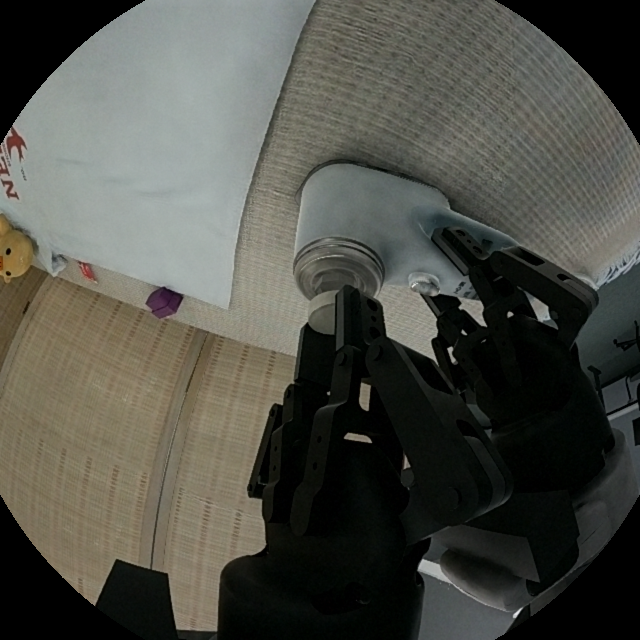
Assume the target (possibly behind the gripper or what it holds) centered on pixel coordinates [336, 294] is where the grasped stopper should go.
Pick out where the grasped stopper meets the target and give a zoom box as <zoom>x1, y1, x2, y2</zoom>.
<zoom>280, 250, 380, 350</zoom>
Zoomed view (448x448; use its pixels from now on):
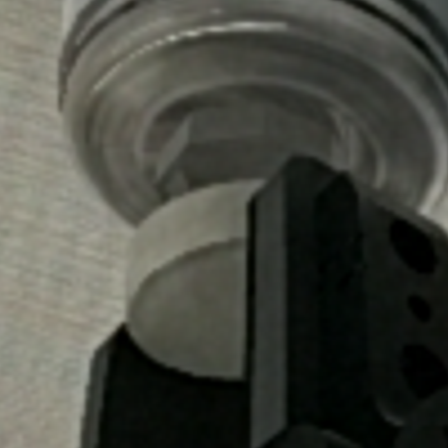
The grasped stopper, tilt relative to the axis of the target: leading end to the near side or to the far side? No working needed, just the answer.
Far side
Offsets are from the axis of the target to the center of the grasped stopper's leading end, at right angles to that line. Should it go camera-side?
Yes.
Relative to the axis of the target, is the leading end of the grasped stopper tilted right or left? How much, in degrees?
Left, 11°
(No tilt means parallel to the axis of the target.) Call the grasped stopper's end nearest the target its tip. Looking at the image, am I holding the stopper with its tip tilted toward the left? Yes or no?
Yes
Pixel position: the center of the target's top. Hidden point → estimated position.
(251, 199)
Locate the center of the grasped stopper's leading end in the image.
(243, 261)
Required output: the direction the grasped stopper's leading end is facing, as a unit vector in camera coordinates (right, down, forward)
[-0.06, -0.82, 0.57]
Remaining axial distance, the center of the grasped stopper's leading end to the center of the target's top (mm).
7.6 mm
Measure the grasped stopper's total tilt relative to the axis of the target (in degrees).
12°
